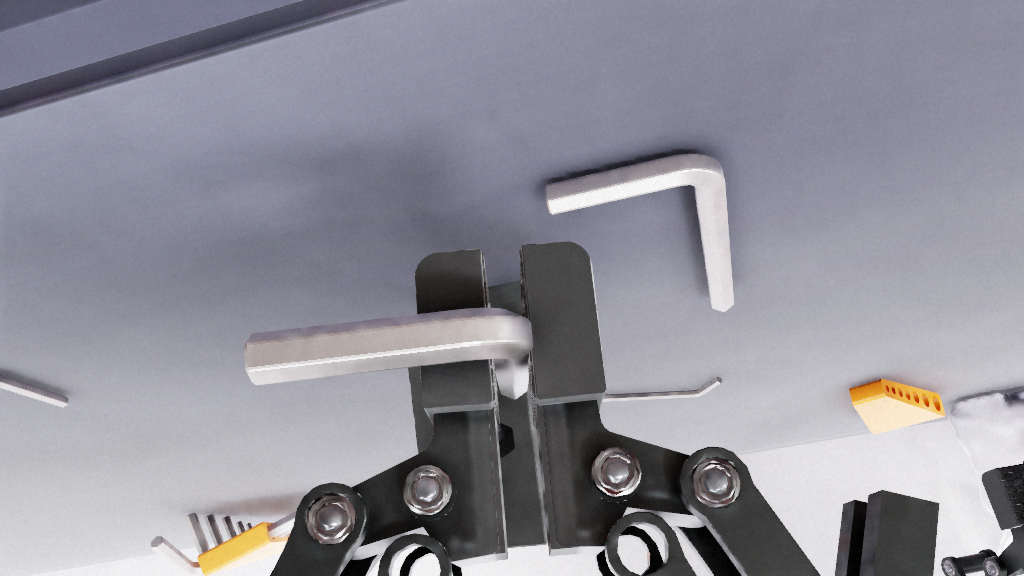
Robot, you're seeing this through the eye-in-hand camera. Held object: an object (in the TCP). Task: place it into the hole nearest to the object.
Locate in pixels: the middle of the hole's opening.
(495, 440)
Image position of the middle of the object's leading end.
(513, 384)
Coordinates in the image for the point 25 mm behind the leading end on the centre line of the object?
(512, 371)
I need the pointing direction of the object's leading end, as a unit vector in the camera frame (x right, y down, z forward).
[0.01, 0.19, 0.98]
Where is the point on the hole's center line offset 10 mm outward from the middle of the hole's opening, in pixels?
(483, 446)
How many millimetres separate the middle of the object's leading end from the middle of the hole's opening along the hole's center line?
Can't tell exactly when looking along the axis: about 0 to 7 mm. A look from the side would settle it.
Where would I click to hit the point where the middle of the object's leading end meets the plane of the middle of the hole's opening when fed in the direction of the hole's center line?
(514, 384)
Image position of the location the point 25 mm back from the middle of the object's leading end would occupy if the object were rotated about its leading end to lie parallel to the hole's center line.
(481, 392)
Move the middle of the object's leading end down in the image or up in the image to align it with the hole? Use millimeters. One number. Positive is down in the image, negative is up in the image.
+10
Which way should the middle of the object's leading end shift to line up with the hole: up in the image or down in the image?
Down
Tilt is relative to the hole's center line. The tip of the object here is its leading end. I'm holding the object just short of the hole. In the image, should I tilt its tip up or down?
Up
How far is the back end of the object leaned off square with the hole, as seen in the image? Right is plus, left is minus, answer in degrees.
10.5°
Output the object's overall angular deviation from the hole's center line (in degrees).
12.9
